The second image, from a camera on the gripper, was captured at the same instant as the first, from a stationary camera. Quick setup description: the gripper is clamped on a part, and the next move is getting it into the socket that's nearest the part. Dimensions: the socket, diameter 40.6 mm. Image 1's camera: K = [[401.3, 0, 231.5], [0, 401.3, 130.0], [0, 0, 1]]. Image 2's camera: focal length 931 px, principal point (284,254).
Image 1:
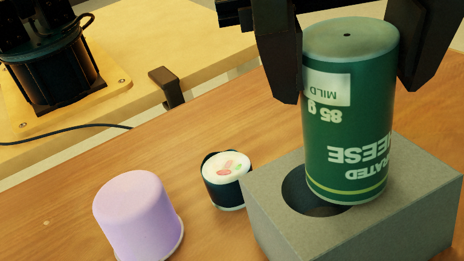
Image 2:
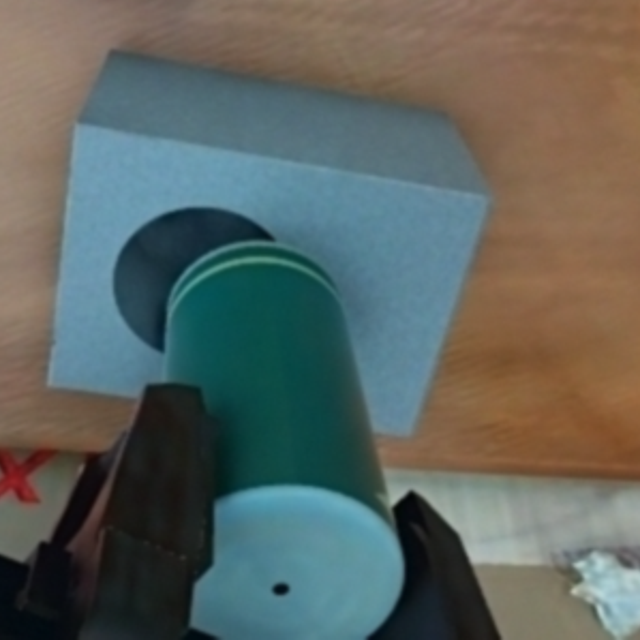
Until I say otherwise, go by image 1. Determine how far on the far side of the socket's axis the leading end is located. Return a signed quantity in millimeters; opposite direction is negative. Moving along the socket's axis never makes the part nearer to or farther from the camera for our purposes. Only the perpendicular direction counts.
3.7

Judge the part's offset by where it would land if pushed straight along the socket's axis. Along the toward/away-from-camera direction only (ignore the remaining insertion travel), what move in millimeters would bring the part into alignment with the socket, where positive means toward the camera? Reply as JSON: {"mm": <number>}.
{"mm": 3.7}

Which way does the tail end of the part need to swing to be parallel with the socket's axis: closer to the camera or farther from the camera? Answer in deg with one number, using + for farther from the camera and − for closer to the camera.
-0.7

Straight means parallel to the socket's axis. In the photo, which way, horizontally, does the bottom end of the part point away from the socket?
Left

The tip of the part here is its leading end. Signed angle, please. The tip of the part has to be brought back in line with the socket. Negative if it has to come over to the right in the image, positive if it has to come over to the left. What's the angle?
-2.7°
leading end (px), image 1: (345,176)
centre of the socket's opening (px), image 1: (320,186)
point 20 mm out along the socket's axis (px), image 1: (317,157)
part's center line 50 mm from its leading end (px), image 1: (345,93)
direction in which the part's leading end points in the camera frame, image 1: [0.16, 0.80, 0.58]
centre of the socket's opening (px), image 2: (203,288)
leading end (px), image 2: (255,316)
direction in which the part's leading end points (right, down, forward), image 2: [-0.07, -0.49, 0.87]
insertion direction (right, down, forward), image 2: [-0.03, -0.47, 0.88]
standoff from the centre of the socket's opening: 2.2 mm
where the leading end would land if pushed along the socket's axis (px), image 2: (255,311)
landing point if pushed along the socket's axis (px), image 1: (345,179)
